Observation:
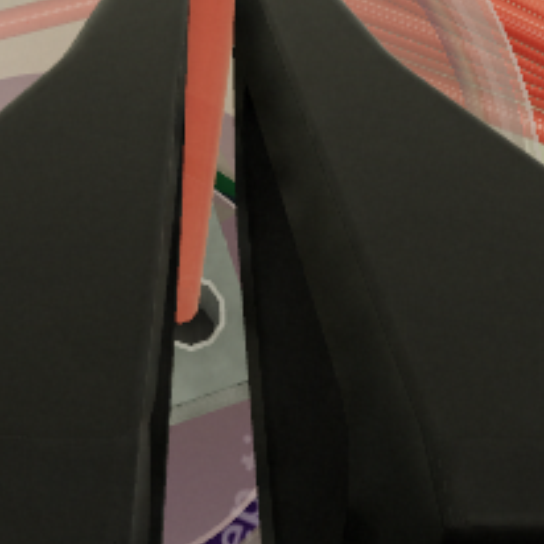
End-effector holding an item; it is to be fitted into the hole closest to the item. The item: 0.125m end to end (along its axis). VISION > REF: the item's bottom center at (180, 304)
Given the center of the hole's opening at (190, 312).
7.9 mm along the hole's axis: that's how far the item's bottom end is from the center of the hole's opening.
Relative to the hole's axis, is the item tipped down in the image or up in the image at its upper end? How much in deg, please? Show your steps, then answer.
Bottom at (180, 304)
50 mm back along its center line: (189, 200)
If it were straight, that would be at (186, 233)
The difference has a component of 32.9 px up in the image
At about 8.22 px/mm, that's 32.9 / 8.22 = 4.0 mm
Its upper end leans asin(4.0 / 50) = 5° that way, so its bottom points down in the image
So: Up, 5°

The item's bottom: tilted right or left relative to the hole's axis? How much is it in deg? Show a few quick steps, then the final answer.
Bottom at (180, 304)
50 mm back along its center line: (189, 200)
If it were straight, that would be at (186, 233)
The difference has a component of 2.8 px right
At about 8.14 px/mm, that's 2.8 / 8.14 = 0.3 mm
Its upper end leans asin(0.3 / 50) = 0° that way
So: 0°

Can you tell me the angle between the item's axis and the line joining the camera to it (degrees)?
14°

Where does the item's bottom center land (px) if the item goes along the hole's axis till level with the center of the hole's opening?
(179, 313)
